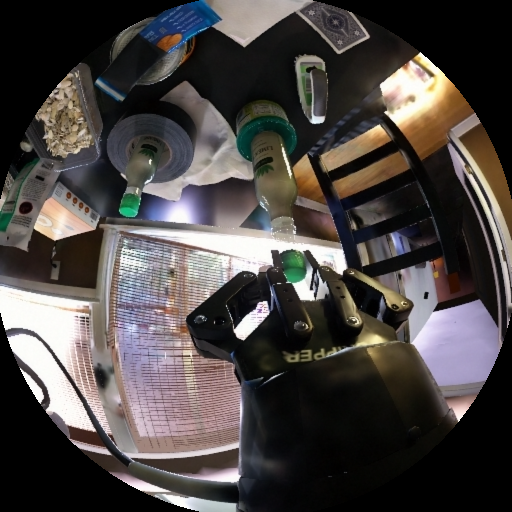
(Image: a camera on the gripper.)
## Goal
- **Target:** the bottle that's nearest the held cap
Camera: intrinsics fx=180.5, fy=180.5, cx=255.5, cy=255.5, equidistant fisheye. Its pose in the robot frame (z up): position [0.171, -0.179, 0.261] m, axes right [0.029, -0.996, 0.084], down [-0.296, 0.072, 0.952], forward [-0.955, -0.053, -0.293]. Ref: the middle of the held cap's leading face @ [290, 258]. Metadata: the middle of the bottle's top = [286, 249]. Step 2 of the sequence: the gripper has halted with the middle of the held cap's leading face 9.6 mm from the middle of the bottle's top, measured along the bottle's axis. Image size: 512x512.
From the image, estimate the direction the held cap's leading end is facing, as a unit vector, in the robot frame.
[-0.39, -0.09, -0.92]
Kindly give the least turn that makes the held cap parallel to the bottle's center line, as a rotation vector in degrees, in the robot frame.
[6, -23, 0]
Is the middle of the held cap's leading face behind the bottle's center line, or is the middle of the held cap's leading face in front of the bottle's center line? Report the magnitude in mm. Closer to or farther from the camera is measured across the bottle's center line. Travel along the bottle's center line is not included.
Unclear from this view: somewhere between 5.0 mm in front and 8.0 mm behind. I'd look again from closer, or from another side.
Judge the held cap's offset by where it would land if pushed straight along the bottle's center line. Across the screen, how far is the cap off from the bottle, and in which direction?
2.8 mm to the right
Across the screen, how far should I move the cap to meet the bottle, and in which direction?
2.8 mm to the left
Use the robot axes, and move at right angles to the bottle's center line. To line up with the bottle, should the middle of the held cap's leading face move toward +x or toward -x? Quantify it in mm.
Can't tell exactly from this view: somewhere between 11.0 mm -x and 0.0 mm. A closer look or another angle would help.
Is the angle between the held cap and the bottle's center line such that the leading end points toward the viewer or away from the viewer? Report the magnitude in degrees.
away, 24 deg
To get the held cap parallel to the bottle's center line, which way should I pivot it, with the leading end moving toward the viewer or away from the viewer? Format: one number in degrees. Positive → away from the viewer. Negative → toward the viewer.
-24
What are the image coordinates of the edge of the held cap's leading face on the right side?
[303, 256]
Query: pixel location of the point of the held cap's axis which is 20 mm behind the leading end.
[292, 275]
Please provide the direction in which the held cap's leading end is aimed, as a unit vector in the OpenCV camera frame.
[0.00, -0.76, 0.65]
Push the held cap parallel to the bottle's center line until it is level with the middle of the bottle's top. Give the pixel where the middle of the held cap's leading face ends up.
[289, 248]
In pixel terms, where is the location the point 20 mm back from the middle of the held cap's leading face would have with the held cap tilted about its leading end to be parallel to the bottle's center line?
[293, 279]
